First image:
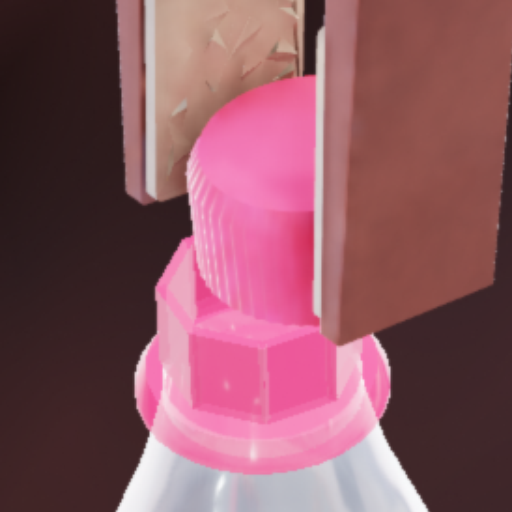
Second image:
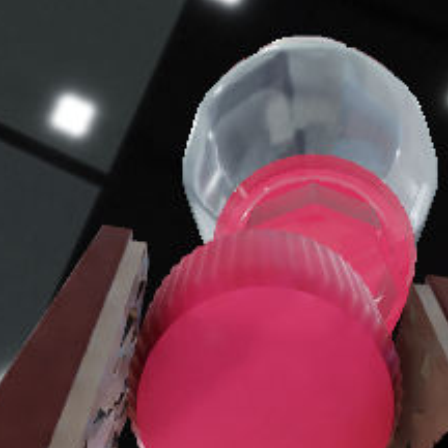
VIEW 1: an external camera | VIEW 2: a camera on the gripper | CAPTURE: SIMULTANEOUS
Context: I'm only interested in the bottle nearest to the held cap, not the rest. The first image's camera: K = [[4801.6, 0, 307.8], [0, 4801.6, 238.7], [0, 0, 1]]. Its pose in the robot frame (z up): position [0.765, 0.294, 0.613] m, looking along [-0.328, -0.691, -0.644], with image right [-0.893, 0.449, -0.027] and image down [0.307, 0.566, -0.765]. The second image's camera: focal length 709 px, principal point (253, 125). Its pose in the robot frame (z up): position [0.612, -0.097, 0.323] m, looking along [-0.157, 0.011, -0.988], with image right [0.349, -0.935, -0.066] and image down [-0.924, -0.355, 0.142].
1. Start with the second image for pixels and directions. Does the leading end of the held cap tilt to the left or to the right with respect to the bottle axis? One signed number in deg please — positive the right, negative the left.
-4
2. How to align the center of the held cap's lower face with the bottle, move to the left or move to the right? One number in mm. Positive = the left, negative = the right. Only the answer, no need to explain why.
-6.6
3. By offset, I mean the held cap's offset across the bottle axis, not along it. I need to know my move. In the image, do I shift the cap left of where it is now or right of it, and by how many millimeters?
Right of it, 6.6 mm
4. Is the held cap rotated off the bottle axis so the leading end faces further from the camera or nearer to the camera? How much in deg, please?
Further, 1 deg
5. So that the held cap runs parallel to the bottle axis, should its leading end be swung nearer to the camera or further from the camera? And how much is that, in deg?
Nearer, 1 deg
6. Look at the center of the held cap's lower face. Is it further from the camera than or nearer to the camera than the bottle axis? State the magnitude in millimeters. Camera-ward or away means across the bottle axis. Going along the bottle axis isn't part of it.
Further, 4.6 mm
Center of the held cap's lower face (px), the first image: (321, 247)
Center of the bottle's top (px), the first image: (258, 281)
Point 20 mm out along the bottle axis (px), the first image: (252, 154)
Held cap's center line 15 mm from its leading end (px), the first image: (311, 149)
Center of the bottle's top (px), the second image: (315, 293)
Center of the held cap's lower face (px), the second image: (262, 343)
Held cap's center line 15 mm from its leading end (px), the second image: (265, 404)
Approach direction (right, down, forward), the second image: [0.07, -0.14, 0.99]
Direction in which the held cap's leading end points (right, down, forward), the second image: [0.00, -0.13, 0.99]
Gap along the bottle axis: 6.4 mm
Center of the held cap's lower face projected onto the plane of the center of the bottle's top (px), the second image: (265, 322)
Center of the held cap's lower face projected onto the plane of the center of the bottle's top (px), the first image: (323, 287)
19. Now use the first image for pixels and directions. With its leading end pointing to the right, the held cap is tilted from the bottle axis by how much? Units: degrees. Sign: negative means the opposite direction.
3
